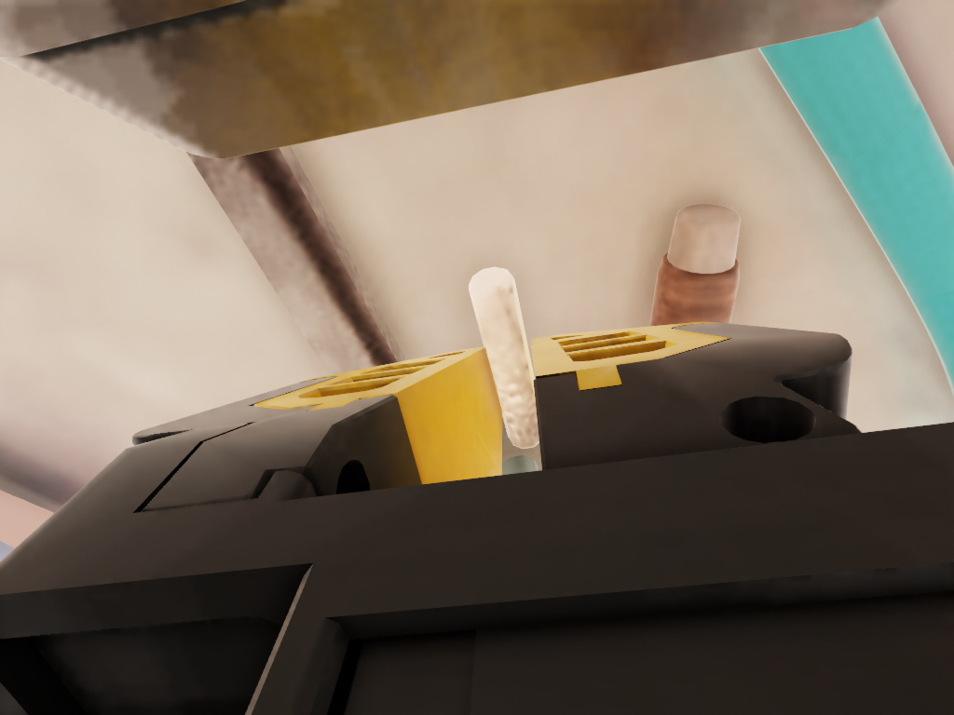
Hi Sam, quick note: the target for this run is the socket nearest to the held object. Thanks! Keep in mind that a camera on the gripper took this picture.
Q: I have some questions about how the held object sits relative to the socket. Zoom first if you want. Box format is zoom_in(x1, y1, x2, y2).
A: zoom_in(430, 300, 670, 540)
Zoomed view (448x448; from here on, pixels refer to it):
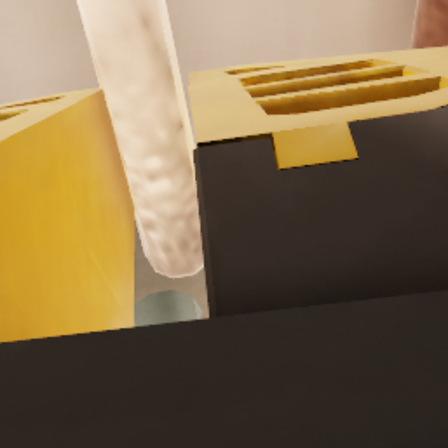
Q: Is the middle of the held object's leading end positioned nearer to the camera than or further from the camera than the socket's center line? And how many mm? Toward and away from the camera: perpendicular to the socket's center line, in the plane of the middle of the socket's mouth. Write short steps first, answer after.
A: Leading end at (181, 256), socket at (163, 318)
Gap along the axis ≈ 12.3 mm
Pushed straight in, it lands at (197, 330)
Its miss has a component of 19.3 px nearer to the camera
Scale that way ≈ 5.96 px/mm
Offset = 19.3 / 5.96 = 3.2 mm
=> 3.2 mm nearer
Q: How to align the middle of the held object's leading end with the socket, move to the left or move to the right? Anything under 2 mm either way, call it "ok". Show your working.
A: Leading end at (181, 256), socket at (163, 318)
Gap along the axis ≈ 12.3 mm
Pushed straight in, it lands at (197, 330)
Its miss has a component of 30.4 px to the right
Scale that way ≈ 8.15 px/mm
Offset = 30.4 / 8.15 = 3.7 mm
=> left
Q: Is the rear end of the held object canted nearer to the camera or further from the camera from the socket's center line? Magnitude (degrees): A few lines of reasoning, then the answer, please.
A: Leading end at (181, 256)
30 mm back along its center line: (135, 60)
If it were straight, that would be at (131, 39)
The difference has a component of 19.3 px nearer to the camera
At about 5.28 px/mm, that's 19.3 / 5.28 = 3.7 mm
Its rear end leans asin(3.7 / 30) = 7° that way, so its leading end points further from the camera
=> 7° nearer
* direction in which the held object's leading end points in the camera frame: [0.20, 0.73, 0.65]
